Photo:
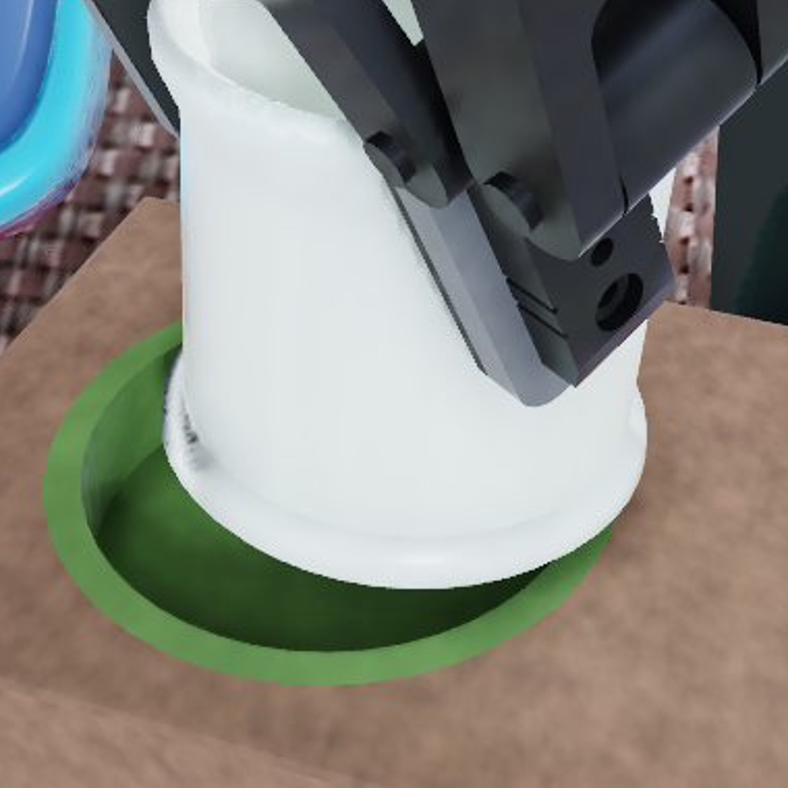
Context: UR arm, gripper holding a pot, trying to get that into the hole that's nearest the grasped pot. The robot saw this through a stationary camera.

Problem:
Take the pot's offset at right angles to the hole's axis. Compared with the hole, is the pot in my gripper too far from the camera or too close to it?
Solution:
It's too far from the camera.
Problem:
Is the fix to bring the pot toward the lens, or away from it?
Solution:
Toward the lens, 3.1 mm.
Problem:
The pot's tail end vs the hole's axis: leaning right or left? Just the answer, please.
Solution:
Right
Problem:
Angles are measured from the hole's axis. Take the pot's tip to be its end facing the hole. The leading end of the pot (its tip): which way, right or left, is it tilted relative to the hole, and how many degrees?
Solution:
Left, 3°
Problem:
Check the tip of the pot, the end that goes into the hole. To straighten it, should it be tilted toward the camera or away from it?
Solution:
Away from it
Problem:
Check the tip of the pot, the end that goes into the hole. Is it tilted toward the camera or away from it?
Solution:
Toward the camera
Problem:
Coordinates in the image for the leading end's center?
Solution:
(405, 422)
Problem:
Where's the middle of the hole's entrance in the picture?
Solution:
(336, 454)
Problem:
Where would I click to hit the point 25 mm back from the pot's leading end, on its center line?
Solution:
(418, 268)
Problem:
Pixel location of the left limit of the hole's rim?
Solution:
(83, 456)
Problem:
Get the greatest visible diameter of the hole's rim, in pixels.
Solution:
505 px
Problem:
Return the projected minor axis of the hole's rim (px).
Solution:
345 px
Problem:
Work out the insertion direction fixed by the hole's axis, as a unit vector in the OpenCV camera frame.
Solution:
[-0.04, 0.85, 0.53]
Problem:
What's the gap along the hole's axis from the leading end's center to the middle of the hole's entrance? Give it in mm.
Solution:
2.7 mm
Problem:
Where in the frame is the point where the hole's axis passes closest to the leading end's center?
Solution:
(336, 438)
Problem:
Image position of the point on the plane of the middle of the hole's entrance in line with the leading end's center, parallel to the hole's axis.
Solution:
(405, 437)
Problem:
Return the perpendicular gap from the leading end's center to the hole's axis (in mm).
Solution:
9.8 mm
